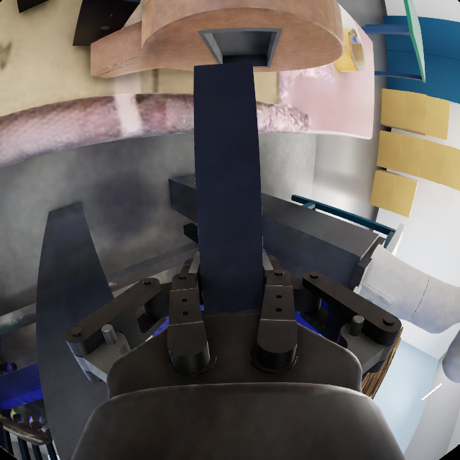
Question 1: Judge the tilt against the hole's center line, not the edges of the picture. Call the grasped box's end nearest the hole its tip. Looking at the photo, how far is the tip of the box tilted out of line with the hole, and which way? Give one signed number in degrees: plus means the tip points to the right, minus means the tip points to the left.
-2°

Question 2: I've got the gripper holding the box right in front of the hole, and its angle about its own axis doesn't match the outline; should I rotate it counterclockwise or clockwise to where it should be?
Rotate it 7° counterclockwise.

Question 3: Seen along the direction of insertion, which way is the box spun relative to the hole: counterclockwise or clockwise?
It's spun clockwise.

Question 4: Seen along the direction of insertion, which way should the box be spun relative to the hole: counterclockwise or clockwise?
It should be spun counterclockwise.

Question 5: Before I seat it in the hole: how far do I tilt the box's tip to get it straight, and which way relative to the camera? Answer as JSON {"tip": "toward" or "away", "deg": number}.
{"tip": "toward", "deg": 20}

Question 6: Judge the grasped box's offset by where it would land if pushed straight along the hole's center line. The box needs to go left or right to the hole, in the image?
Right

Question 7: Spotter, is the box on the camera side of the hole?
No

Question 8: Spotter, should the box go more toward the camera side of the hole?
Yes

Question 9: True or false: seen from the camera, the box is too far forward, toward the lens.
False
